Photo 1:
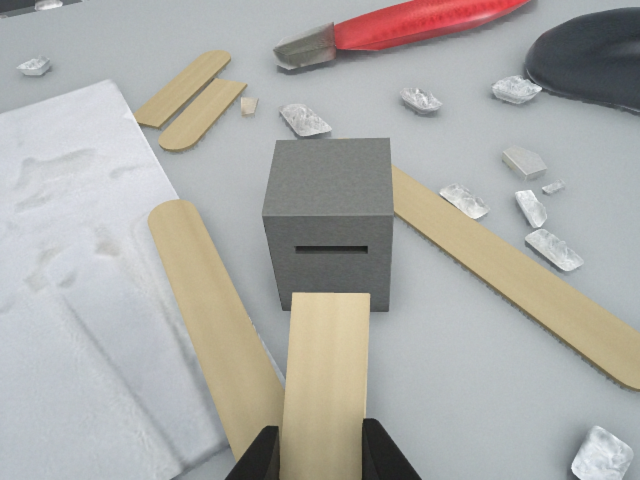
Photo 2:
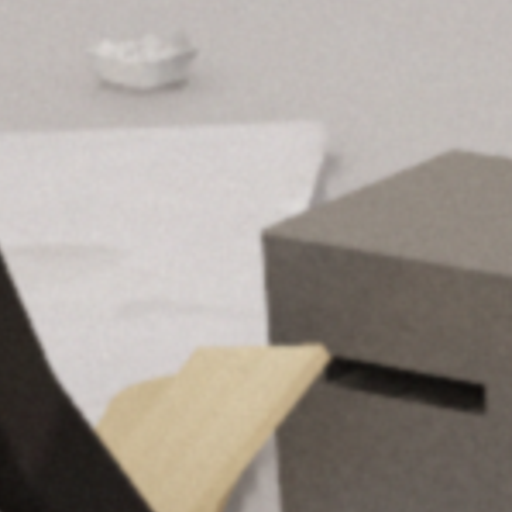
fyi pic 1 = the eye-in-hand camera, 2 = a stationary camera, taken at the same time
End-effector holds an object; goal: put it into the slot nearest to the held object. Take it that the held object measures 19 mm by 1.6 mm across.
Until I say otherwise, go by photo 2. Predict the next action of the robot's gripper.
Swing the object's tail end 24 deg toward the top of the picture and 16 deg to the near side, pivoting on its leading end. Turn it 14 deg clockwise, as seen from its tail end. Move the object 8.7 mm toward the bottom of the picture and 6.3 mm to the far side. Then push it straight in.
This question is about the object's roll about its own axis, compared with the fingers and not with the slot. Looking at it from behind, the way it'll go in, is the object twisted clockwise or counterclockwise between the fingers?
counterclockwise
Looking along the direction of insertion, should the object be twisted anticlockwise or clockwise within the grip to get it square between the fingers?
clockwise
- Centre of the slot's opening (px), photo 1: (331, 249)
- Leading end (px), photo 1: (330, 293)
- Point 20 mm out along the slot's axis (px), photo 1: (327, 307)
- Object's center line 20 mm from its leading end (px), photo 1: (325, 380)
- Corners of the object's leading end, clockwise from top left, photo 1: (292, 292), (368, 293), (370, 294), (295, 293)
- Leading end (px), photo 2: (263, 352)
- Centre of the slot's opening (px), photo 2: (404, 384)
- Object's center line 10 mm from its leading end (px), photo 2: (205, 425)
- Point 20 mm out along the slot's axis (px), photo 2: (279, 444)
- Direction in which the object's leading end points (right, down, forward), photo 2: [0.55, -0.68, 0.48]
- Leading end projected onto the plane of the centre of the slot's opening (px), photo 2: (410, 286)
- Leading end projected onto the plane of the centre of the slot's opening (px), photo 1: (334, 223)
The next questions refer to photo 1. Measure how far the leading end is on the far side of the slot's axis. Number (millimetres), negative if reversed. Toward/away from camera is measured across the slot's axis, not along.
-10.8
